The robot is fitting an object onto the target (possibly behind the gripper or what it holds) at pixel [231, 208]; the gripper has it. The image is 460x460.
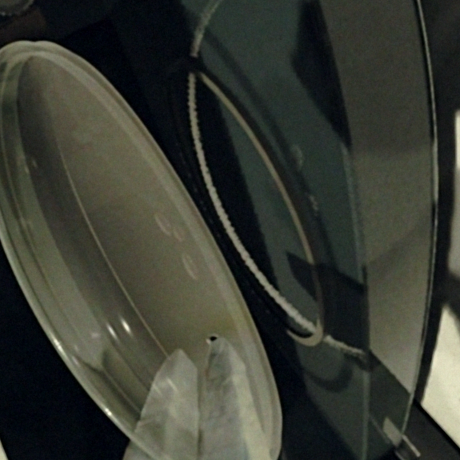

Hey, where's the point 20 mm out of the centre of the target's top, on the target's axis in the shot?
(202, 223)
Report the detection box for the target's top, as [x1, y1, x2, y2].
[162, 61, 324, 346]
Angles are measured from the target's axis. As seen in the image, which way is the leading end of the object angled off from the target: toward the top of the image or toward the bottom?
top
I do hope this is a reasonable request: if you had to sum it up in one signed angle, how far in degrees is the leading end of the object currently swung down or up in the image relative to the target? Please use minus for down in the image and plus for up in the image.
+1.6°
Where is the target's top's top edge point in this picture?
(162, 79)
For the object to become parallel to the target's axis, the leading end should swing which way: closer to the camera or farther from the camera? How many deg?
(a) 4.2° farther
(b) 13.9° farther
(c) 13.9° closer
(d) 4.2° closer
b
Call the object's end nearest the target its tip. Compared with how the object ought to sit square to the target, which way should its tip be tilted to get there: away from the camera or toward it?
Away from the camera
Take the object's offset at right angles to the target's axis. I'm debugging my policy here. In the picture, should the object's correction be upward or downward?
Upward
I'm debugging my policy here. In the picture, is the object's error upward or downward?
Downward
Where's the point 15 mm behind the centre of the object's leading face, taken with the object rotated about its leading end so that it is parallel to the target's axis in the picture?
(163, 247)
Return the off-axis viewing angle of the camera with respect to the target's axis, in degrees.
77.5°
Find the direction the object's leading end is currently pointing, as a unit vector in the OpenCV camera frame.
[0.87, -0.47, -0.14]
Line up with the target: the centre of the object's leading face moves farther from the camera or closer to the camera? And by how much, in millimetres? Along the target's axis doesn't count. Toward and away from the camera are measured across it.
Unclear from this view: probably between 7.0 mm closer and 5.0 mm farther. I'd look again from closer, or from another side.
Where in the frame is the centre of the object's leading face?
(186, 236)
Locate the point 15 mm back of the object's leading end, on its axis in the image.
(164, 248)
